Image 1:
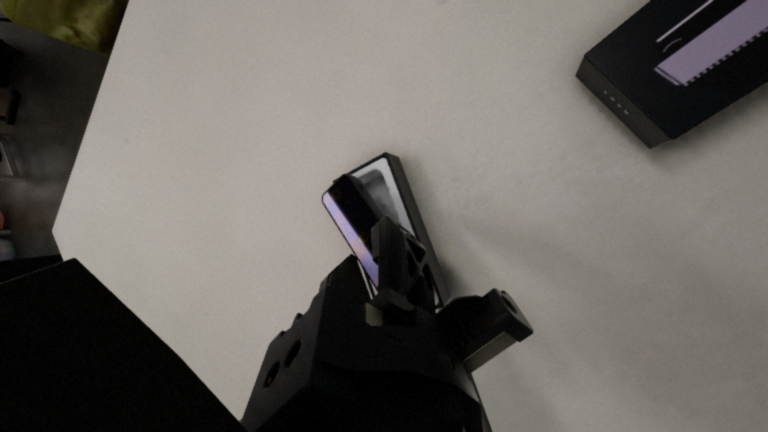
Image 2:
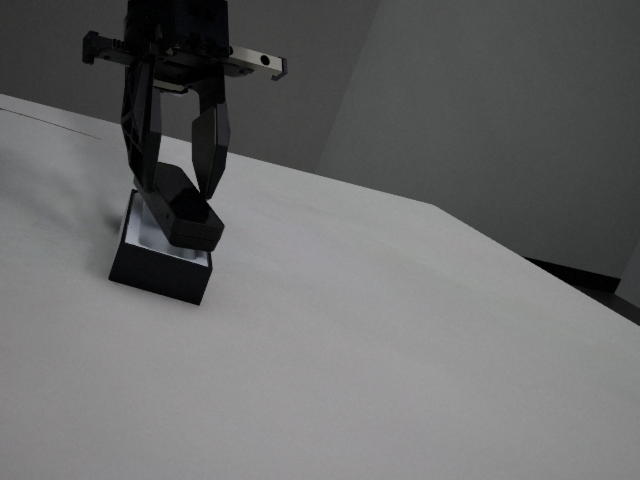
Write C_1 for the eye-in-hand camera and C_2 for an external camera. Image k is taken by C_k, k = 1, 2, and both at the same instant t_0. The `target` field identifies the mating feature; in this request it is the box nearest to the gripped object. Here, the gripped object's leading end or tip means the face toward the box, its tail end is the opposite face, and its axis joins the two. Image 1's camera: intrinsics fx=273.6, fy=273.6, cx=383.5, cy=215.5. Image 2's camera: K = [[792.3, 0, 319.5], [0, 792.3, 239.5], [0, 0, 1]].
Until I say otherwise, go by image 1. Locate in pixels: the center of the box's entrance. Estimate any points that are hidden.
(383, 238)

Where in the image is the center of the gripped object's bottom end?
(380, 238)

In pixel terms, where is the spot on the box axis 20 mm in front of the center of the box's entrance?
(368, 242)

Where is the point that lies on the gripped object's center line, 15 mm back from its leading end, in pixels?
(368, 239)

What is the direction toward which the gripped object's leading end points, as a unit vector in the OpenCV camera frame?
[0.45, 0.03, 0.89]

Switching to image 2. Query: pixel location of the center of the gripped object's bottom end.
(170, 216)

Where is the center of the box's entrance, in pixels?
(168, 224)

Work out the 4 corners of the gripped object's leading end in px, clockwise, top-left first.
(130, 182), (171, 190), (215, 254), (169, 247)

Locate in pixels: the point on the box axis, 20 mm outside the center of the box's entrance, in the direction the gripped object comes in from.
(180, 191)

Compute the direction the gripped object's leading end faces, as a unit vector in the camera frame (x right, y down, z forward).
[-0.35, 0.89, 0.30]

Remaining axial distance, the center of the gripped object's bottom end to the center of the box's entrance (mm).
5 mm

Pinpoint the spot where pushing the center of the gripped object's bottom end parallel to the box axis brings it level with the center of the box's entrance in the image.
(167, 224)

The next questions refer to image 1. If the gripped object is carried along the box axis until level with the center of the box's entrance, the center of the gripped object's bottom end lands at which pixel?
(383, 237)

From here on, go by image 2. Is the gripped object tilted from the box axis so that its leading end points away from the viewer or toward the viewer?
away

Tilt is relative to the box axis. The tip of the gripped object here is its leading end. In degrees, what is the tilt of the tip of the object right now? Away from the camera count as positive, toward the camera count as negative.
+4°

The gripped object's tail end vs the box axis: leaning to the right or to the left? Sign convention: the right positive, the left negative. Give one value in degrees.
-1

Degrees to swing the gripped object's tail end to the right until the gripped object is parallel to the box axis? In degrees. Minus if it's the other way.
1

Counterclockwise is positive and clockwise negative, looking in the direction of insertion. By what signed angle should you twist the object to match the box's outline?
-18°

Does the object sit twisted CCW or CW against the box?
It sits twisted 18° CCW.

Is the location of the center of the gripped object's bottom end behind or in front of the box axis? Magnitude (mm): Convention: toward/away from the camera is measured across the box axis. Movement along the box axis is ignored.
0 mm

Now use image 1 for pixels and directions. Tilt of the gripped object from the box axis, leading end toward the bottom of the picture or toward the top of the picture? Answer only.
down
